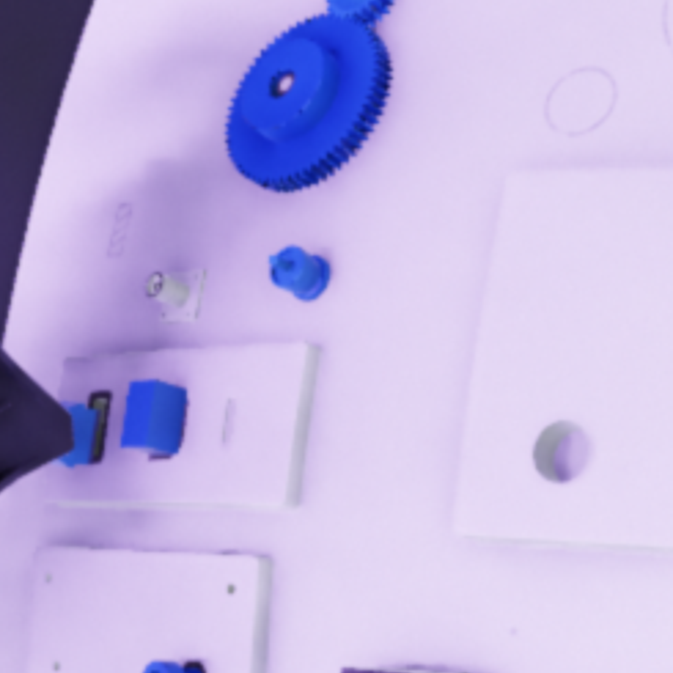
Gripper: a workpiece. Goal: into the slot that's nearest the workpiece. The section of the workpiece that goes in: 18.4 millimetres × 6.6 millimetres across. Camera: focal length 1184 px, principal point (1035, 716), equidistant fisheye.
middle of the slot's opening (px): (95, 427)
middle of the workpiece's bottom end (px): (90, 437)
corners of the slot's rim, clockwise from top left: (93, 398), (107, 397), (98, 455), (84, 456)
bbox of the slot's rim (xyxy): [84, 397, 107, 456]
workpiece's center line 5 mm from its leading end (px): (80, 435)
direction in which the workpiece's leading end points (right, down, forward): [0.03, -0.11, 0.99]
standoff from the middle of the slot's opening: 1.6 mm
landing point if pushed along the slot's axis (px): (93, 437)
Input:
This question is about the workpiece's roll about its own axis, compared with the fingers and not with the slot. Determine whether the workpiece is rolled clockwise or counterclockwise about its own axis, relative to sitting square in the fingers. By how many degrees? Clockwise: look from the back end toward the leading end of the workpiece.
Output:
0 degrees
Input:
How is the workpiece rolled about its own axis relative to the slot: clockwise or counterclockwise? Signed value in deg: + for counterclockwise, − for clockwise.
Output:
-7
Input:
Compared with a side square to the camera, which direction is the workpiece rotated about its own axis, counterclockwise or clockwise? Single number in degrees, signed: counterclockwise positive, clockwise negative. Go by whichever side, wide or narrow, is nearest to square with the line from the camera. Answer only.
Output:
-1
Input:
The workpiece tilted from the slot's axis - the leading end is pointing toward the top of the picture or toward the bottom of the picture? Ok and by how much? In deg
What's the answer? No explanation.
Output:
up, 4 degrees
